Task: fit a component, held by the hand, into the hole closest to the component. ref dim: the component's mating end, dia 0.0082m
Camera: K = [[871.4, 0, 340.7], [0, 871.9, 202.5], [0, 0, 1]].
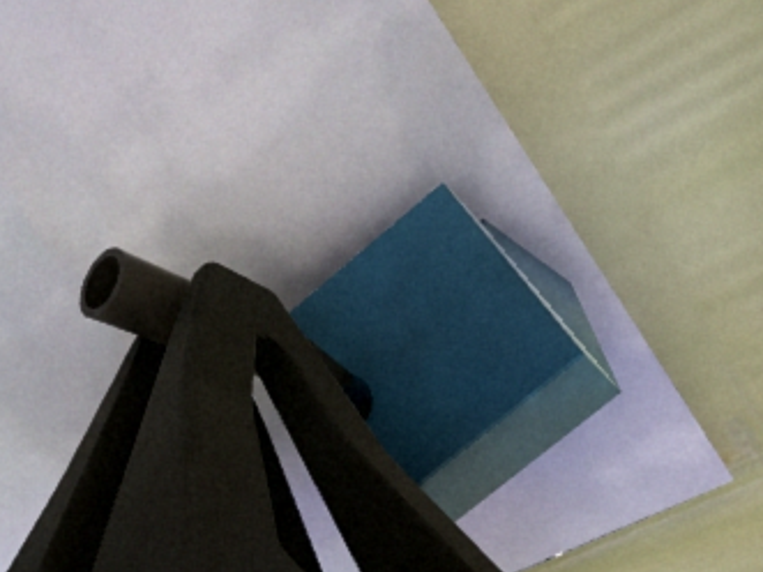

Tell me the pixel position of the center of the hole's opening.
(344, 404)
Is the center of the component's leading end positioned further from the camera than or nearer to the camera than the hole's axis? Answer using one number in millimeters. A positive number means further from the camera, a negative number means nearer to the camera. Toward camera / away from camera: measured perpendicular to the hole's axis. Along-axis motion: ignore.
1.8
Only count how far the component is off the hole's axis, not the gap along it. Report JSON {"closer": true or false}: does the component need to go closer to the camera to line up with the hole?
{"closer": true}
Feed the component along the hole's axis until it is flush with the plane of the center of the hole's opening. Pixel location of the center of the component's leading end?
(347, 380)
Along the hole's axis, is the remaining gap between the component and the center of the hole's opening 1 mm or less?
Yes
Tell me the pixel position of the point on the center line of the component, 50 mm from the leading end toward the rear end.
(113, 286)
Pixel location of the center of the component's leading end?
(346, 380)
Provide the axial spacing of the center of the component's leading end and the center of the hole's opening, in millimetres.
0.3 mm
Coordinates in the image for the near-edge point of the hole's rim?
(368, 417)
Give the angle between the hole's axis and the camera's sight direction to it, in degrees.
33°
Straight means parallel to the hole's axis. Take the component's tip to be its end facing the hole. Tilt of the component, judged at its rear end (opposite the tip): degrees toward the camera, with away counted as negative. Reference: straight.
-11°
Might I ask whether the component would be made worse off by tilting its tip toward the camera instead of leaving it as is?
Yes
